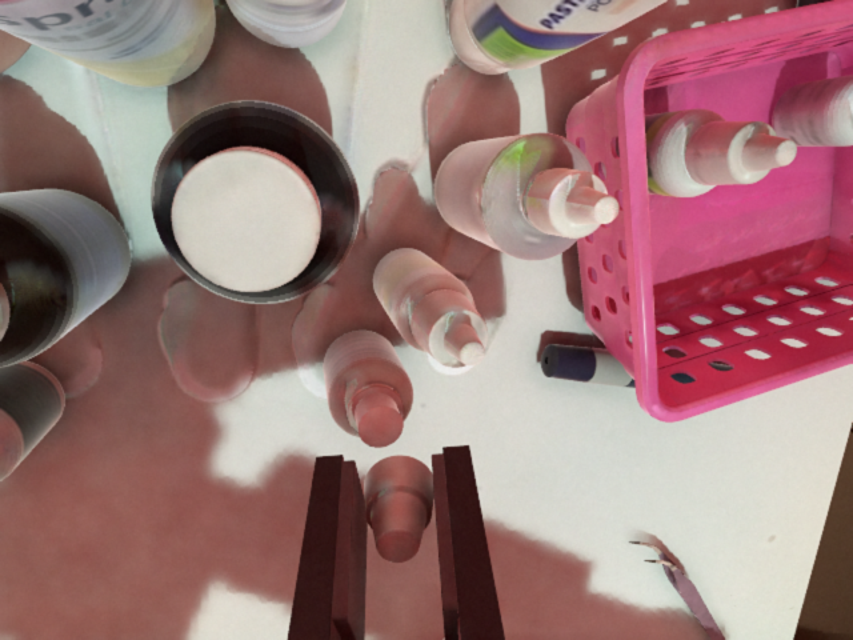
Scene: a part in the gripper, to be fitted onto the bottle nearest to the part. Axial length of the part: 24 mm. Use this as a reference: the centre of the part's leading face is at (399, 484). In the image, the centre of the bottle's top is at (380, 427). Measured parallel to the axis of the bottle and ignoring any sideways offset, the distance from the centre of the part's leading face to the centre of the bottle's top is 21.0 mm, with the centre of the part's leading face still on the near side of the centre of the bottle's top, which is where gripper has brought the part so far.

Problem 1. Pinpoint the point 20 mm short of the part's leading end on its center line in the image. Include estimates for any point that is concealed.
(398, 535)

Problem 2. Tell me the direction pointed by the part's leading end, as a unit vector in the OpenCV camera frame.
[-0.03, -0.31, 0.95]

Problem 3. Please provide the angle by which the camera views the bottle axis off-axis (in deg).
30°

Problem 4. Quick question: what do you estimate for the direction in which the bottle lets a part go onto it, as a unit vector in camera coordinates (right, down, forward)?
[-0.24, -0.29, 0.93]

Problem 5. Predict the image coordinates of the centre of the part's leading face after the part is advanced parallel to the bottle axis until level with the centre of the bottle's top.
(387, 446)

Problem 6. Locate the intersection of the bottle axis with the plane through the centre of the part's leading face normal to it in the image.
(392, 464)

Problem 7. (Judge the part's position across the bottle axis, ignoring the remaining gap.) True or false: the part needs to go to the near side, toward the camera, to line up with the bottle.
True

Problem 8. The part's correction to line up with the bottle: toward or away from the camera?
Toward
